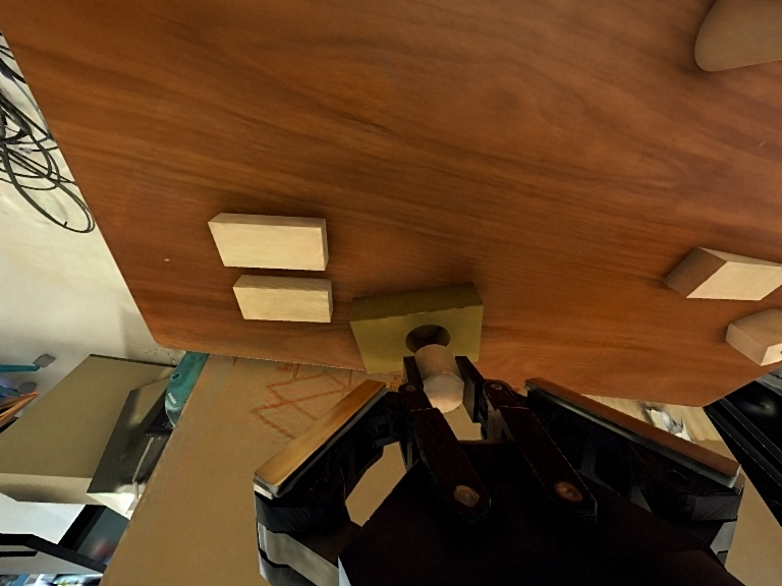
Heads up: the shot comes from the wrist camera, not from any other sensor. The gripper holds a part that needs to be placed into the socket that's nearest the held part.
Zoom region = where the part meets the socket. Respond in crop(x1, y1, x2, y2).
crop(370, 310, 490, 430)
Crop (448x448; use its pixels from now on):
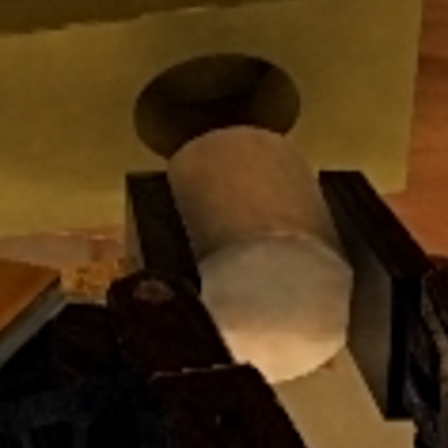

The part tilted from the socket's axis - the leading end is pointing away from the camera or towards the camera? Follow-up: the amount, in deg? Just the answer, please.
away, 16°

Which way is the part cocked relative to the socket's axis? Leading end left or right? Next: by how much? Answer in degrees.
left, 3°

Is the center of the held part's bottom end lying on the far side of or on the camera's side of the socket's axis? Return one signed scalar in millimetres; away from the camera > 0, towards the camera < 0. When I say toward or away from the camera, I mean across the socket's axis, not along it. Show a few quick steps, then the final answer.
Leading end at [234, 194], socket at [216, 112]
Gap along the axis ≈ 16.6 mm
Pushed straight in, it lands at [221, 123]
Its miss has a component of 11.0 px away from the camera
Scale that way ≈ 3.45 px/mm
Offset = 11.0 / 3.45 = 3.2 mm
Final answer: 3.2

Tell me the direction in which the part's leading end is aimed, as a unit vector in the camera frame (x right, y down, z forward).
[-0.03, -0.36, 0.93]
